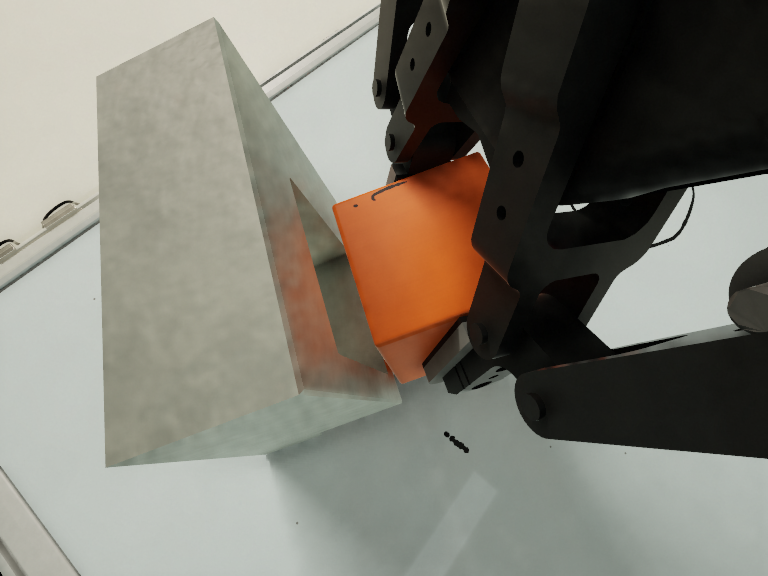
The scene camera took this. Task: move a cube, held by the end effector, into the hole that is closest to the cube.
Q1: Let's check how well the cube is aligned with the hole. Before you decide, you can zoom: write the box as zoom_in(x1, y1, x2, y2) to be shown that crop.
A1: zoom_in(120, 70, 520, 470)
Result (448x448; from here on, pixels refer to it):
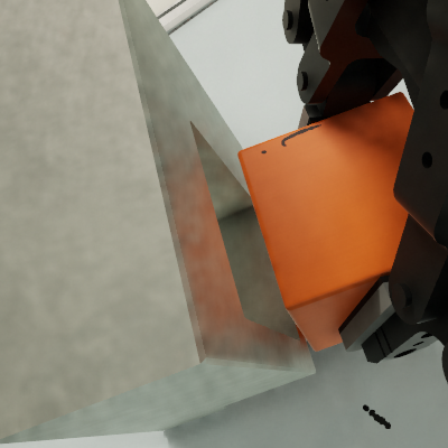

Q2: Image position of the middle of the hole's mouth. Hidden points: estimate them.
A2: (251, 244)

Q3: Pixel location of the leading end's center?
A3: (278, 260)

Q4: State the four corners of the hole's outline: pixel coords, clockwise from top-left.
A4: (188, 118), (256, 203), (300, 341), (244, 318)

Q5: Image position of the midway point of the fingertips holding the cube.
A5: (342, 250)

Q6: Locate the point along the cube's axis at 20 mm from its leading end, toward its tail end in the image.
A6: (339, 238)

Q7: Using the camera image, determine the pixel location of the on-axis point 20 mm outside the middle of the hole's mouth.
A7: (319, 216)

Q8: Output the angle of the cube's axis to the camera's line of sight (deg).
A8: 86

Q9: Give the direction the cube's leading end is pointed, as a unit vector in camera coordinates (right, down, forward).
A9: [-0.94, 0.34, 0.02]

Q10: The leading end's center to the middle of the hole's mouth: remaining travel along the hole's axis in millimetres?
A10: 3 mm

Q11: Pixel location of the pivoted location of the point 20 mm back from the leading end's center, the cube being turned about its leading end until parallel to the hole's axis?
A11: (338, 236)

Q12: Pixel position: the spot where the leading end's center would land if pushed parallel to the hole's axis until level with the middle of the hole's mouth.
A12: (269, 263)

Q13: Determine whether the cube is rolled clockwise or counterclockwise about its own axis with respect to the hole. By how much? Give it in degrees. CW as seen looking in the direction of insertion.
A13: 6° clockwise

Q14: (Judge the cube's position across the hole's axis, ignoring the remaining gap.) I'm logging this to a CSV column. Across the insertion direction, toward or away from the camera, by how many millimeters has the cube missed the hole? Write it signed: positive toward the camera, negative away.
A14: -14

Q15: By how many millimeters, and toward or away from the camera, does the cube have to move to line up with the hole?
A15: 14 mm toward the camera.

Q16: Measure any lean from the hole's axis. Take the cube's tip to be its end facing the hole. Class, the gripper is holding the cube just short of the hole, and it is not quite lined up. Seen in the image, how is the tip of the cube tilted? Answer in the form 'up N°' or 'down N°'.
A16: up 2°

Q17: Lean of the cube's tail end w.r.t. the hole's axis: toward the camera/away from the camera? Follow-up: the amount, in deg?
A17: 5° away

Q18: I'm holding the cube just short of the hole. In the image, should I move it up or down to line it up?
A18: up

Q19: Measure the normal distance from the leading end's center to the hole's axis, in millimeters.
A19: 16

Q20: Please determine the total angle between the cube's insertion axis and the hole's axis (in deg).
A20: 5
